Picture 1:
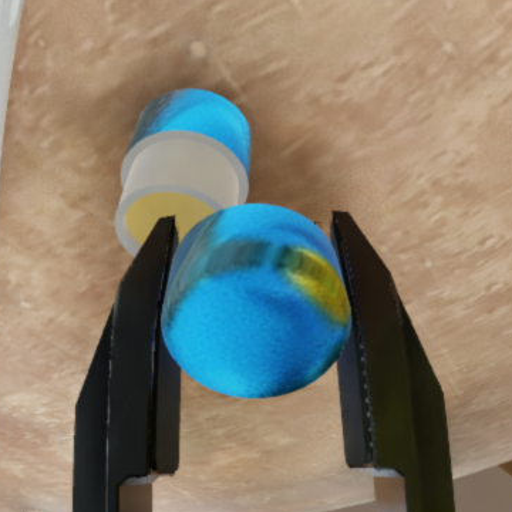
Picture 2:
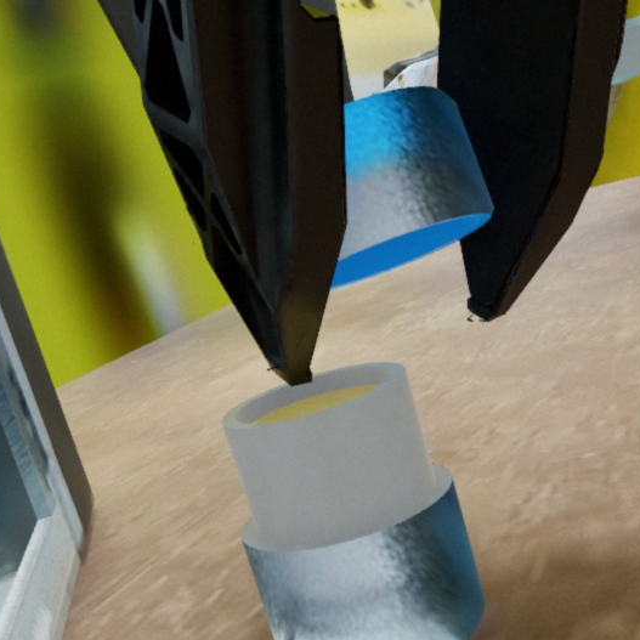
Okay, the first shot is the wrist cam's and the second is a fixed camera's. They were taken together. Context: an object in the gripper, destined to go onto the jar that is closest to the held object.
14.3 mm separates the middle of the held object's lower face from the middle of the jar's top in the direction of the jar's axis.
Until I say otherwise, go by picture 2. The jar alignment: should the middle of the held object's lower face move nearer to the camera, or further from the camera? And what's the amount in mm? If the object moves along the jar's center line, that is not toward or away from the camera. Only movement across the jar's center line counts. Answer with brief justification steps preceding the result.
Picture 2: leading end at (387, 256), jar at (313, 393)
Picture 1: leading end at (255, 276), jar at (173, 232)
Let g be the gap along the axis, d the offset away from picture 2's camera, and s the offset to the right in picture 2
s ≈ 15.6 mm
In picture 2 it looks 16.0 mm out along the axis: 0.98 g + 0.21 d - 0.01 s = 16.0
In picture 1 it looks 5.5 mm out along the axis: 0.7 g - 0.7 d + 0.17 s = 5.5
Solving: g = 14.3 mm, d = 10.2 mm
Answer: Nearer, 10.2 mm

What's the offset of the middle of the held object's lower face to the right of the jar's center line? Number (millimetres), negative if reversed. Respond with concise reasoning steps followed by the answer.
Leading end at (387, 256), jar at (313, 393)
Gap along the axis ≈ 14.3 mm
Pushed straight on, it lands at (412, 350)
Its miss has a component of 107.7 px to the right
Scale that way ≈ 6.91 px/mm
Offset = 107.7 / 6.91 = 15.6 mm
Answer: 15.6

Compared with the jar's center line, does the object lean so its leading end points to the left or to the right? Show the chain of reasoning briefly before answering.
Leading end at (387, 256)
10 mm back along its center line: (364, 191)
If it were straight, that would be at (369, 188)
The difference has a component of 5.3 px to the left
At about 6.96 px/mm, that's 5.3 / 6.96 = 0.8 mm
Its back end leans asin(0.8 / 10) = 5° that way, so its leading end points to the right
Answer: Right

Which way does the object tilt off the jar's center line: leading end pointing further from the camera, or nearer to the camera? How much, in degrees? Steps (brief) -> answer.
If it were straight, the object would be seen about 83° from end-on
It's seen about 98° from end-on
Its back end leans 98 - 83 = 15° further from the camera, so its leading end points nearer to the camera
Answer: Nearer, 15 deg
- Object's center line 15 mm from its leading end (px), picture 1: (256, 322)
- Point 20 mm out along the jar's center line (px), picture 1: (159, 301)
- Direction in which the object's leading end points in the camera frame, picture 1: [-0.02, -0.33, 0.94]
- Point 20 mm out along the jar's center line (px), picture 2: (272, 256)
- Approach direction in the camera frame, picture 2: [0.27, 0.92, 0.27]
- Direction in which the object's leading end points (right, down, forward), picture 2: [0.34, 0.94, 0.02]
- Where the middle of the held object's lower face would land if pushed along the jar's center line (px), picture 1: (257, 228)
